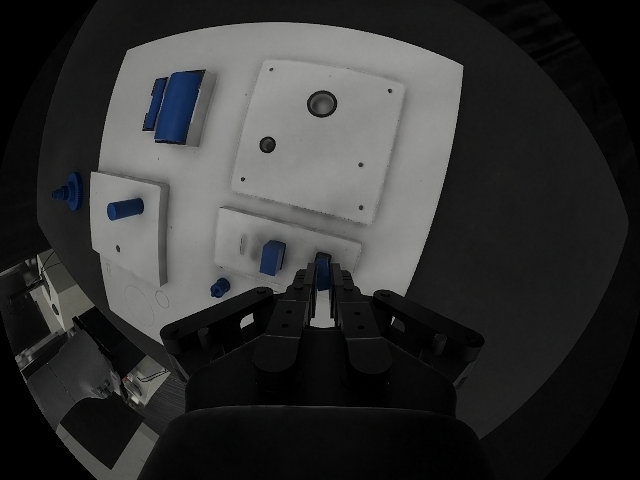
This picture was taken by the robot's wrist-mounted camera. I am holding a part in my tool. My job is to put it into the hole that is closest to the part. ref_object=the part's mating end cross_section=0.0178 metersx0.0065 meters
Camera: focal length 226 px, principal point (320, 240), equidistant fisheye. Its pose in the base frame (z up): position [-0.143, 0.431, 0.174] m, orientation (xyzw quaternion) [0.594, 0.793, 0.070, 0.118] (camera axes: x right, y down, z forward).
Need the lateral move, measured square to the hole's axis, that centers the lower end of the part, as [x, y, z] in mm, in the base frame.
[0.8, -2.3, 0.0]
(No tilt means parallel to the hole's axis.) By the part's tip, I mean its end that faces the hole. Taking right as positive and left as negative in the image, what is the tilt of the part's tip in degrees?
-4°
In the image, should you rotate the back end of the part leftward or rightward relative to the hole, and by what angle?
Leftward, 4°
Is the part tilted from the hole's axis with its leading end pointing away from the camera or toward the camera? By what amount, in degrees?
away, 1 degree
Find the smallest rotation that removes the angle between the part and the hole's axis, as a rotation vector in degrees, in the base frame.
[4, 2, 0]
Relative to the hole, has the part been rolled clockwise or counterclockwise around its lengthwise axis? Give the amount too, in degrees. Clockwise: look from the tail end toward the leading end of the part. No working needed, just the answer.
counterclockwise, 27 degrees
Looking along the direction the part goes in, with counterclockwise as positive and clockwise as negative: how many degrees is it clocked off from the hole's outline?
27°
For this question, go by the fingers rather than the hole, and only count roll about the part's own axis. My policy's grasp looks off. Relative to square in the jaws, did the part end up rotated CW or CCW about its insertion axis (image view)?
CCW
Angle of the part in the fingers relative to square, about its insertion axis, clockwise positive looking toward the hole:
-14°
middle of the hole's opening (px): (320, 267)
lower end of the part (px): (323, 268)
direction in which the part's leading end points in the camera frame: [0.02, -0.25, 0.97]
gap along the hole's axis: 2.8 mm
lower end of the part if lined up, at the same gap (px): (320, 268)
